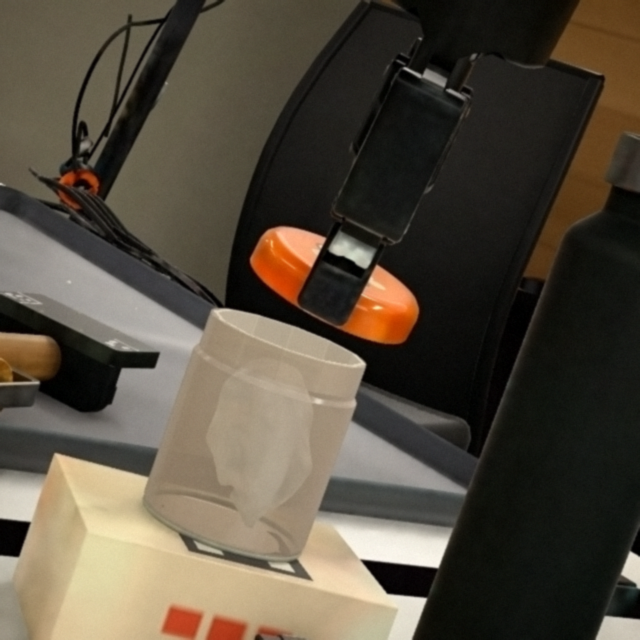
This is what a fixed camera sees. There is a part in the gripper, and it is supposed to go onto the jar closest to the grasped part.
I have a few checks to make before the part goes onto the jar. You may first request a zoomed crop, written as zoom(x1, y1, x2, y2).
zoom(190, 150, 530, 490)
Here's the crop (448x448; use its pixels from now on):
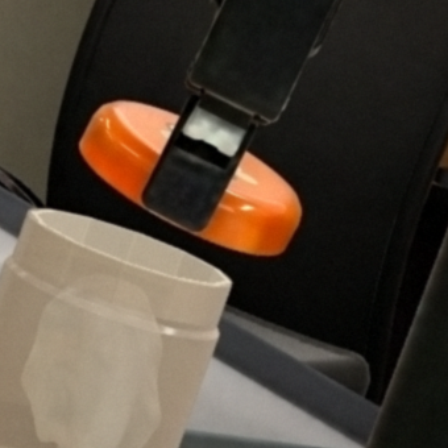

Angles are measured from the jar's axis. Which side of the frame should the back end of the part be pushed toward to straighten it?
Left

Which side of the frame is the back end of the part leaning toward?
Right

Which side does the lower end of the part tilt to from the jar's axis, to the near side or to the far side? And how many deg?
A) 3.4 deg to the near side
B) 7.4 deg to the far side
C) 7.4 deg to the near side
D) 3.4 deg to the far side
B

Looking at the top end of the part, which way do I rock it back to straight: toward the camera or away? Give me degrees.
Away from the camera, 7.4°

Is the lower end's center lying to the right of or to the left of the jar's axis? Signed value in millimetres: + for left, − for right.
-10

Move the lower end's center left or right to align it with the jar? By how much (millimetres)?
10 mm left

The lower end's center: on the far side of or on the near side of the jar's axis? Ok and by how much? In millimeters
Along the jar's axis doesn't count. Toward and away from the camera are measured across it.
Unclear from this view: somewhere between 4 mm to the far side and 16 mm to the far side. A closer look or another angle would help.

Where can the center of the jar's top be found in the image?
(131, 246)

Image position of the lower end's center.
(182, 195)

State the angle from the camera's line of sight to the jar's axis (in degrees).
81.2

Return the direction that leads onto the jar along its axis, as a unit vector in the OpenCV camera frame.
[-0.33, 0.93, 0.14]

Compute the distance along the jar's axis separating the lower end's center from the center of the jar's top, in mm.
19

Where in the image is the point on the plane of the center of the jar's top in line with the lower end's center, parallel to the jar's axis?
(161, 253)
